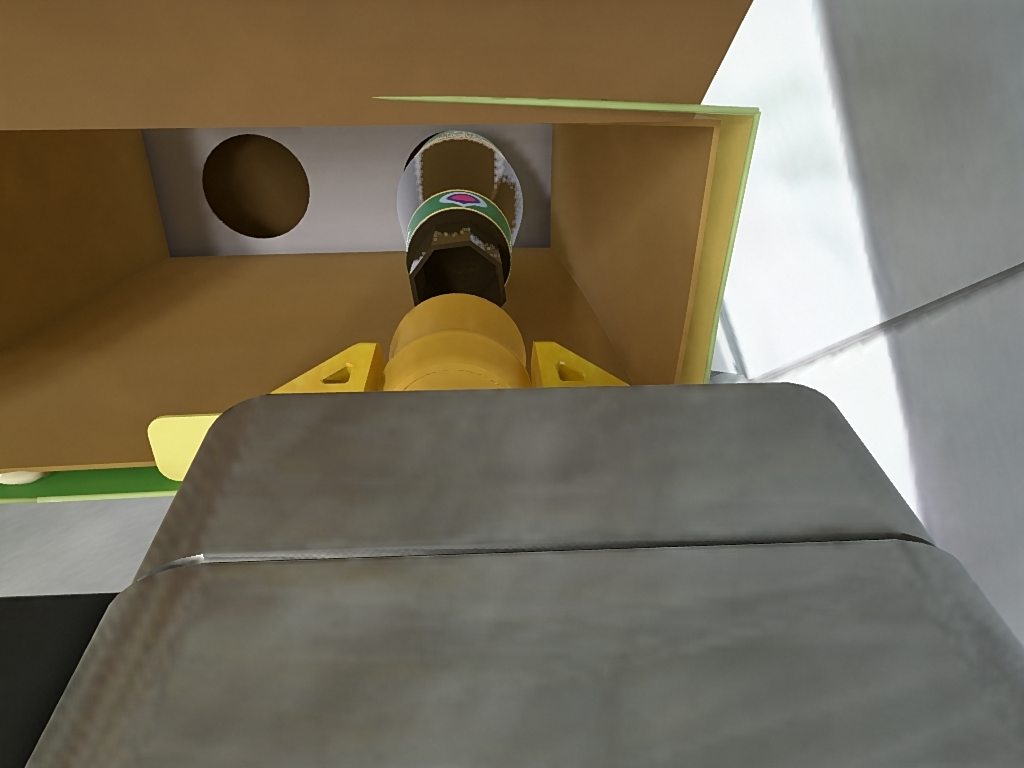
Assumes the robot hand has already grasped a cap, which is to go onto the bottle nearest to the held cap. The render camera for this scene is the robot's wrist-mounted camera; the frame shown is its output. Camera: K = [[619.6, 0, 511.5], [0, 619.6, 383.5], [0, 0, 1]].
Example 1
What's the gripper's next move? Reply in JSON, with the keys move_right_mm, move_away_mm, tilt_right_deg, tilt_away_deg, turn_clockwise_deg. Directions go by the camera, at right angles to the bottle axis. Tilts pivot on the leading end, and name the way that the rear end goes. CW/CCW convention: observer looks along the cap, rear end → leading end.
{"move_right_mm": -0.5, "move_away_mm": -10.0, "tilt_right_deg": 1, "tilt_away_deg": -3, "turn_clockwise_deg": 0}

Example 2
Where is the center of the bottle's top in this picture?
(458, 288)

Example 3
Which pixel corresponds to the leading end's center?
(458, 356)

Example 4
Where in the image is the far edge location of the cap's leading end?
(456, 413)

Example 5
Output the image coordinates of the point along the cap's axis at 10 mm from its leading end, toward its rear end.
(457, 374)

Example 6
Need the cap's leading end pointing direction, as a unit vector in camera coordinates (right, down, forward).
[-0.05, -0.47, 0.88]

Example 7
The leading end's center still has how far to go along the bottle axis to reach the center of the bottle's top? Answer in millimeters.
26.1 mm

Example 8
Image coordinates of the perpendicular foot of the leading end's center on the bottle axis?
(457, 318)

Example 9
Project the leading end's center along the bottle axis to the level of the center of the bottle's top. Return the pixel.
(459, 322)
